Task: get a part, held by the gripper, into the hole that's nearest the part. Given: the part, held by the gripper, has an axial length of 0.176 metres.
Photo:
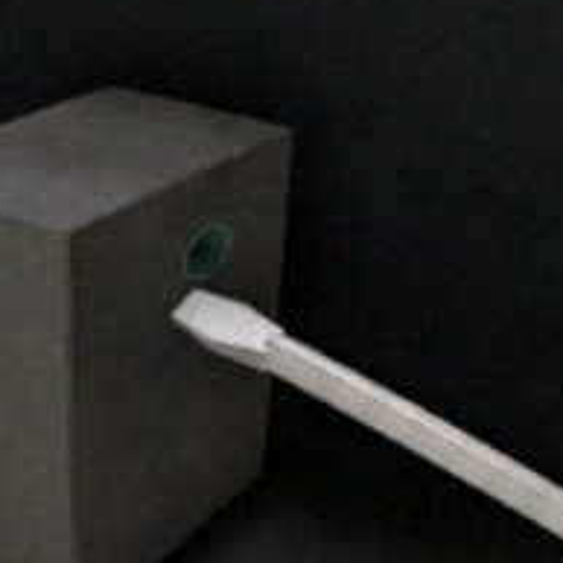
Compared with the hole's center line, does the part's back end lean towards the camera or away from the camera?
away
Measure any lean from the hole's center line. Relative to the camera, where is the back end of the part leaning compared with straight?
Away from the camera
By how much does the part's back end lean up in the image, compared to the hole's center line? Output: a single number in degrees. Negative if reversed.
-7
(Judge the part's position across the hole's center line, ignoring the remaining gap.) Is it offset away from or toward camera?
Toward
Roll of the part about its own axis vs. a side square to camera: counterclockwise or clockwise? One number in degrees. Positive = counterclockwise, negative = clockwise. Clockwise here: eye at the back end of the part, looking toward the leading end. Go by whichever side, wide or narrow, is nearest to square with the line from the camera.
-35
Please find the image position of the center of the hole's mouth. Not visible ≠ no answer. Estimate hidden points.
(207, 252)
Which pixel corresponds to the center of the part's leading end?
(183, 304)
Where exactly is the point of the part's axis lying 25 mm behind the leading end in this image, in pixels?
(348, 391)
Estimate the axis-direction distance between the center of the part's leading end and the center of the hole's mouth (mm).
0.6
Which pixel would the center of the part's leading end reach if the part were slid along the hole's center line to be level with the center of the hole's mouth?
(180, 302)
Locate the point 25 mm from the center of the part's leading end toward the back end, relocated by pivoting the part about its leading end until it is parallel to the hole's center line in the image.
(351, 367)
